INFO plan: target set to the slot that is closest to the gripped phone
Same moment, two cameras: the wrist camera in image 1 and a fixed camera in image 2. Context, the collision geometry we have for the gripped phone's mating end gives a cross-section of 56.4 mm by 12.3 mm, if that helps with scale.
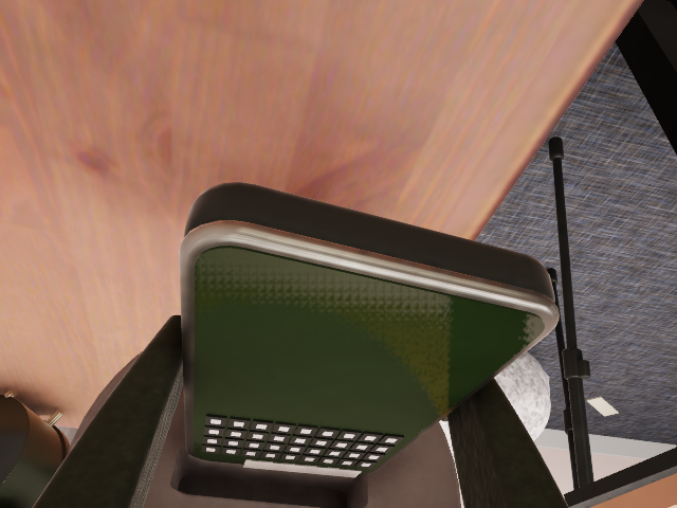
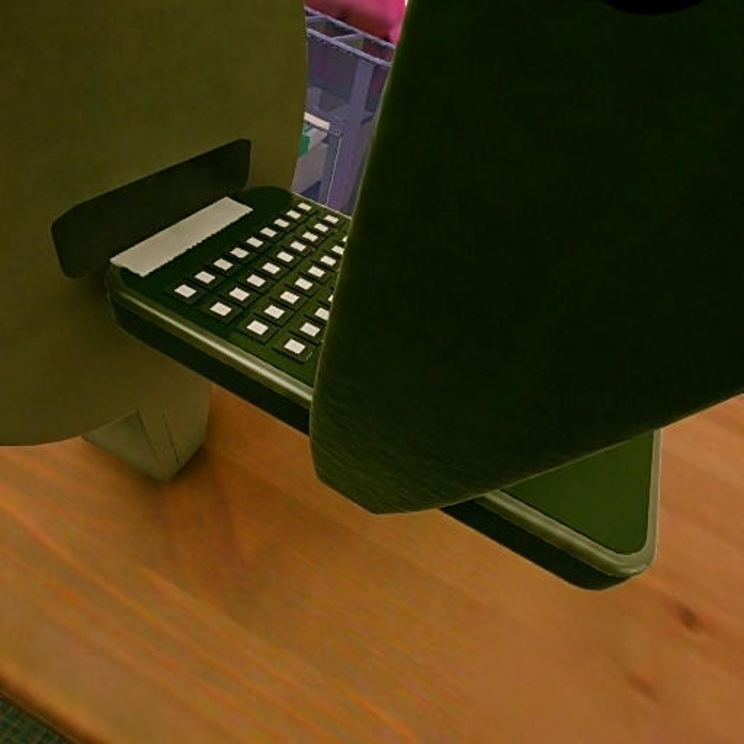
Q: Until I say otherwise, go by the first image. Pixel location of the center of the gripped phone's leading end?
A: (284, 452)

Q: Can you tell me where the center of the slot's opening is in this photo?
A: (273, 478)

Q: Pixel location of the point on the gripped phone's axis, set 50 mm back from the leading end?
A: (316, 384)

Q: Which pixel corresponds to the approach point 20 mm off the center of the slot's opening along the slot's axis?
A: (281, 456)

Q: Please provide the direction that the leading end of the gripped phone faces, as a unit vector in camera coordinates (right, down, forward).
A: [-0.22, 0.59, 0.78]

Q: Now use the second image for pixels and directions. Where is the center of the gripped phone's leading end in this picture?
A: (189, 236)

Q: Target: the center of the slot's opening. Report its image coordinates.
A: (174, 197)

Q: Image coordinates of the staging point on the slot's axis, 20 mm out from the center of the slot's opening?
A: (257, 236)

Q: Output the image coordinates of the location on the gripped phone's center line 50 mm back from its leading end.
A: (395, 335)

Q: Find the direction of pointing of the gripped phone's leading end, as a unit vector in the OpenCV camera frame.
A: [-0.89, -0.44, 0.09]

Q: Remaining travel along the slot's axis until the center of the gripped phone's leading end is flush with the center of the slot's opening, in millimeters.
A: 5 mm

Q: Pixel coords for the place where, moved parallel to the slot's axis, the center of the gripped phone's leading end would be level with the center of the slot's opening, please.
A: (169, 226)

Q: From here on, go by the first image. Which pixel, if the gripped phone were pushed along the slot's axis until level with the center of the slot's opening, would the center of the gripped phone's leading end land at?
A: (282, 457)

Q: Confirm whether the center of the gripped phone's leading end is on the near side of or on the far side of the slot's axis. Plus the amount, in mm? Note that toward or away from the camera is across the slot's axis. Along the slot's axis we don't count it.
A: Far side, 7 mm

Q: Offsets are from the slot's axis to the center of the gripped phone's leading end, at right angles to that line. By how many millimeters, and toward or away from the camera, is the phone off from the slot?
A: 7 mm away from the camera.

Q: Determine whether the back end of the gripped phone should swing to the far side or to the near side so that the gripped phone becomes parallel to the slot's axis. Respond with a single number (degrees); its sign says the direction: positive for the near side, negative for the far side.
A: -0.8

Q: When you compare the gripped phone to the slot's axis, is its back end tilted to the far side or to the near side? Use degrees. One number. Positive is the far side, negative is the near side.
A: -0.8

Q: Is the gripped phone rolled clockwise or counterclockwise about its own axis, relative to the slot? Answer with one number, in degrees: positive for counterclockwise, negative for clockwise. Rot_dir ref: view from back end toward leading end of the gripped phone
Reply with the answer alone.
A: 1.1

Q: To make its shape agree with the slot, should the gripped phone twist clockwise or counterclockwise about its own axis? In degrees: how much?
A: Clockwise, 1.1 degrees

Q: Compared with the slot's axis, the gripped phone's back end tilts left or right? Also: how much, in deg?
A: Right, 1.1 degrees
